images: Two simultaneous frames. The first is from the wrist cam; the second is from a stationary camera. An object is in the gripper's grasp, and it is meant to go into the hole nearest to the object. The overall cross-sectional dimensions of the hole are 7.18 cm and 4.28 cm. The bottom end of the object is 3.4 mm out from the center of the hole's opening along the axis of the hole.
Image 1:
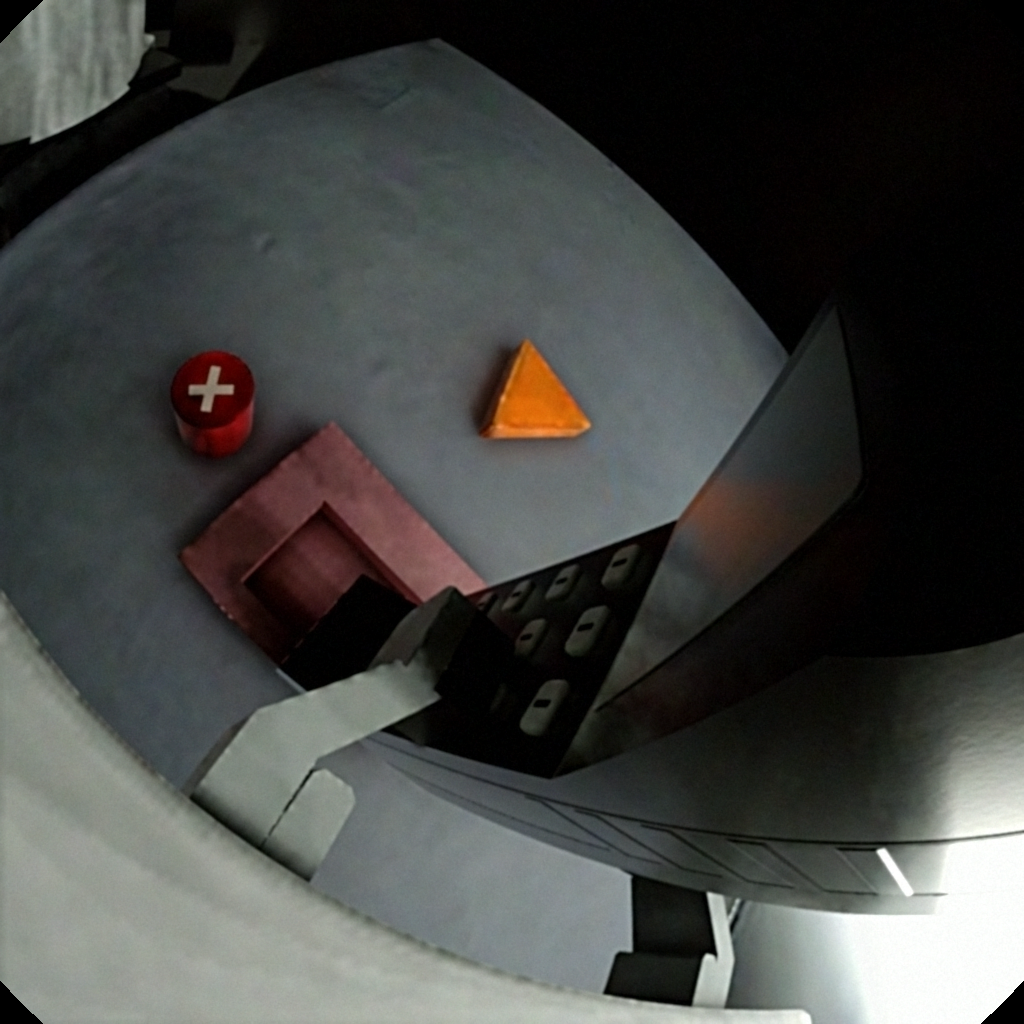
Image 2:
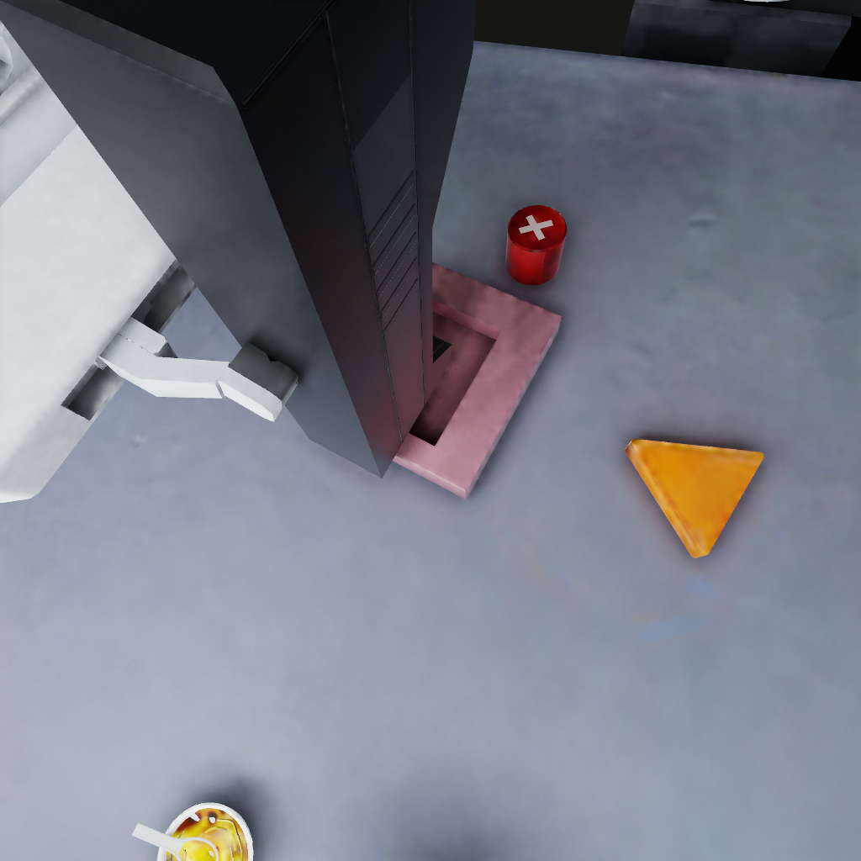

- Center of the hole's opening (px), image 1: (353, 611)
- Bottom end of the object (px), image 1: (387, 692)
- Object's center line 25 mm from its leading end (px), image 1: (413, 695)
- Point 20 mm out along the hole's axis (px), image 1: (365, 608)
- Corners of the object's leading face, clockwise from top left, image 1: (351, 584), (486, 706), (427, 792), (275, 670)
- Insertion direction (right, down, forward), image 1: [-0.50, 0.24, 0.83]
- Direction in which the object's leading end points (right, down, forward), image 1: [-0.54, 0.31, 0.78]
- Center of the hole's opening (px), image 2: (432, 369)
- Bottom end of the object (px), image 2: (381, 399)
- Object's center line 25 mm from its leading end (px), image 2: (376, 380)
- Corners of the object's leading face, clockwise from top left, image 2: (380, 327), (450, 361), (382, 478), (309, 439)
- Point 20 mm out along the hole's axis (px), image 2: (429, 350)
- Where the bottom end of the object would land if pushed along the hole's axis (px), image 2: (382, 402)
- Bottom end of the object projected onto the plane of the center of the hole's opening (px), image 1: (385, 691)
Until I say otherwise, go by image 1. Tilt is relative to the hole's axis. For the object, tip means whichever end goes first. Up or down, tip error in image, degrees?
Down 4.7°
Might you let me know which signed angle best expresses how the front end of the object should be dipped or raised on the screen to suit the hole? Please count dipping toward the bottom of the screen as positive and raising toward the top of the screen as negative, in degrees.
-4.7°
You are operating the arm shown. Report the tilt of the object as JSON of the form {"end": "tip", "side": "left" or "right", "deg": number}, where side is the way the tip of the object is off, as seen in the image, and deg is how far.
{"end": "tip", "side": "left", "deg": 2.7}
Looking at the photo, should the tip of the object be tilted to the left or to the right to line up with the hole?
To the right.
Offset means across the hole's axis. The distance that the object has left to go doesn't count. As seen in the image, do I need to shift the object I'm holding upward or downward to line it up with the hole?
upward
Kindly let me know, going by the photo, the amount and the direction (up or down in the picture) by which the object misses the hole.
Down, 28.4 mm
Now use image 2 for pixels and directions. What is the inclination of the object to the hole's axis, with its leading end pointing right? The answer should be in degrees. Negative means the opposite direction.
-4.3
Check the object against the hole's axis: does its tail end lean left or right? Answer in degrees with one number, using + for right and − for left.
4.3
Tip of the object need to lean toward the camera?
Yes
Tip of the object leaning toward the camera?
No
